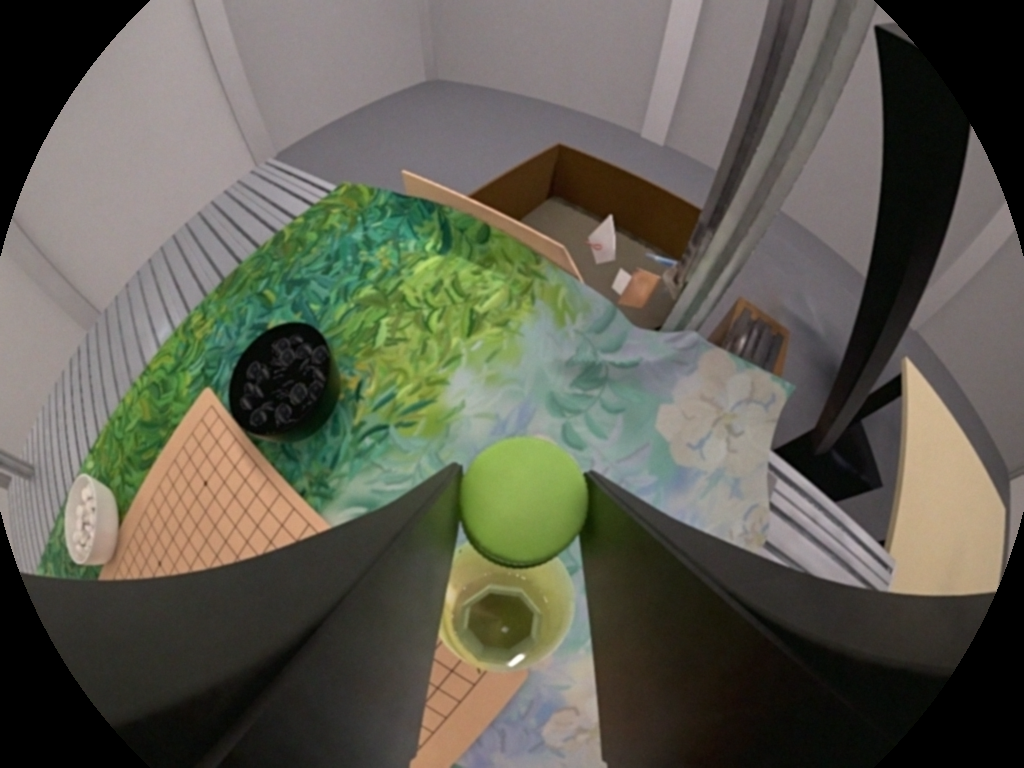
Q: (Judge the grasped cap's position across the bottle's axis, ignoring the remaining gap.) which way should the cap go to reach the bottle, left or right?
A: left
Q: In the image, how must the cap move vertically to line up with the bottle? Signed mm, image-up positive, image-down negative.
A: -36.7 mm
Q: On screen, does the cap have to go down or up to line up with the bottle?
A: Down
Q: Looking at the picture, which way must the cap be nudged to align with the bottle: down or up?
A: Down
